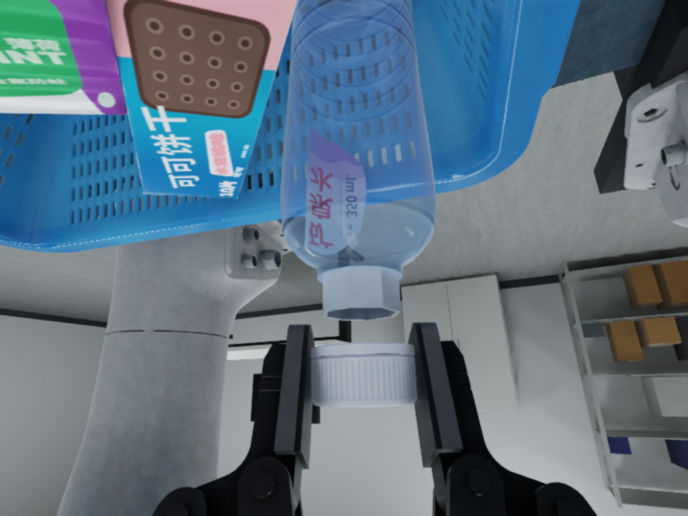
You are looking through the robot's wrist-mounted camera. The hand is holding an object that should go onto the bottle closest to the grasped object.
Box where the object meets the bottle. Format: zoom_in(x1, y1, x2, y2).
zoom_in(280, 210, 460, 390)
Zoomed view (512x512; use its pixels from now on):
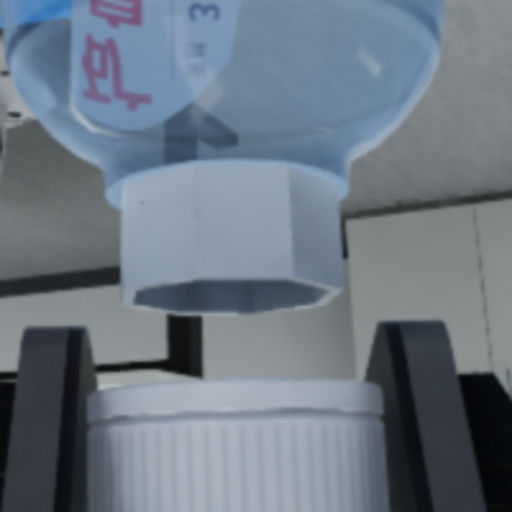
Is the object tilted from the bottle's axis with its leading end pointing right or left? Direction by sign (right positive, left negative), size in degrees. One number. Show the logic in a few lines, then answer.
Leading end at (233, 392)
10 mm back along its center line: (236, 485)
If it were straight, that would be at (236, 485)
The difference has a component of 0.4 px right
At about 9.11 px/mm, that's 0.4 / 9.11 = 0.0 mm
Its back end leans asin(0.0 / 10) = 0° that way
Answer: 0
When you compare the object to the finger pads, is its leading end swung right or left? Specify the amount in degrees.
0°
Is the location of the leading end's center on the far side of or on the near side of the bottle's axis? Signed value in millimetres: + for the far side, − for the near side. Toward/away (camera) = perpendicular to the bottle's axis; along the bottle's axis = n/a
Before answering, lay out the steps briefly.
Leading end at (233, 392), bottle at (230, 297)
Gap along the axis ≈ 11.4 mm
Pushed straight on, it lands at (230, 291)
Its miss has a component of 6.0 px to the near side
Scale that way ≈ 1.5 px/mm
Offset = 6.0 / 1.5 = 4.0 mm
Answer: -4.0
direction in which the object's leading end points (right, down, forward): [-0.02, -0.95, 0.32]
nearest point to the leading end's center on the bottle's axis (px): (233, 395)
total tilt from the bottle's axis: 0°
